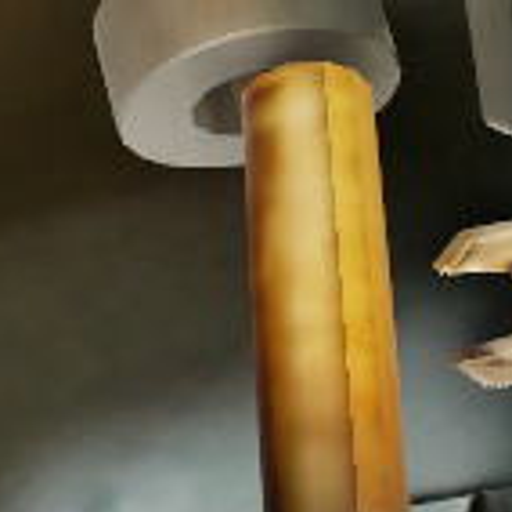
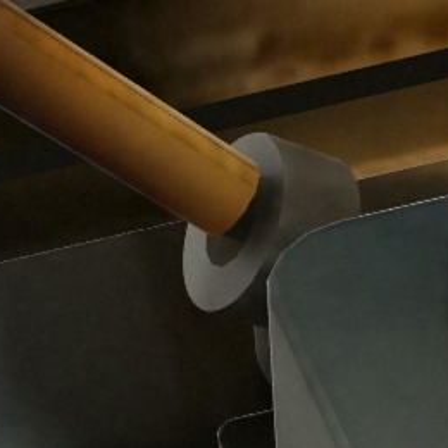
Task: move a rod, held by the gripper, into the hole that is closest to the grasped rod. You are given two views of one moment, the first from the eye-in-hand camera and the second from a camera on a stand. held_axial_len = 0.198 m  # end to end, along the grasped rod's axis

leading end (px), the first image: (306, 99)
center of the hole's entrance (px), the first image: (260, 103)
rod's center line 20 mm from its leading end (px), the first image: (317, 250)
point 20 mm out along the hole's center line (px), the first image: (303, 255)
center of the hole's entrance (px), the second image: (229, 222)
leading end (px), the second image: (232, 199)
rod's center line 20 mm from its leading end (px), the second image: (126, 132)
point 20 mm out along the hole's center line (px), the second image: (120, 188)
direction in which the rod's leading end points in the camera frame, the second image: [0.83, 0.42, 0.37]
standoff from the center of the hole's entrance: 4 mm
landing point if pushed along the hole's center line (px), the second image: (254, 206)
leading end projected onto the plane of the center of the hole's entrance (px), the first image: (297, 69)

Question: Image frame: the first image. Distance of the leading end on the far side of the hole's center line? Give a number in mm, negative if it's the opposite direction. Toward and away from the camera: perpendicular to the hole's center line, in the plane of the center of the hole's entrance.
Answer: -5

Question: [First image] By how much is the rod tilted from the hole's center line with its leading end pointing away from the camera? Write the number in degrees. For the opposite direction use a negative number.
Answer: 10.7

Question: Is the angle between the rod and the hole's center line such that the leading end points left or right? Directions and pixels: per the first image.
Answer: right

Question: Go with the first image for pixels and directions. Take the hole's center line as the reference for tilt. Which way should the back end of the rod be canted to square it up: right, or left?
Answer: It should be canted right.
